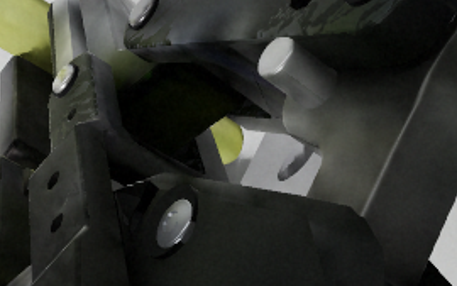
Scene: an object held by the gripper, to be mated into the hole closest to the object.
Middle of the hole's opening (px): [298, 156]
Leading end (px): [233, 150]
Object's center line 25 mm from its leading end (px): [153, 102]
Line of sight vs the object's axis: 56°
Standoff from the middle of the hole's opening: 1.44 cm
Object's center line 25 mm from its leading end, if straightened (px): [149, 103]
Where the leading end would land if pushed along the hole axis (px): [277, 175]
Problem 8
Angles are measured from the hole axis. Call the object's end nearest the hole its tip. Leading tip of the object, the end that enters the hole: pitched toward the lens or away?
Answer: Away
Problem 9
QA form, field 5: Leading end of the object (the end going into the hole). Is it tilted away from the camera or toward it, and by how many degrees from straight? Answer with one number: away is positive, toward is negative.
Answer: 4°
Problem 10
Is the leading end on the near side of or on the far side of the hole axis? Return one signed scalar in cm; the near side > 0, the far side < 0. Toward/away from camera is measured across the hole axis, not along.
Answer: -0.37
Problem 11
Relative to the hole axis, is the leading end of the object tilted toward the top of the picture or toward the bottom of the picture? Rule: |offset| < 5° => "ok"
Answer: ok
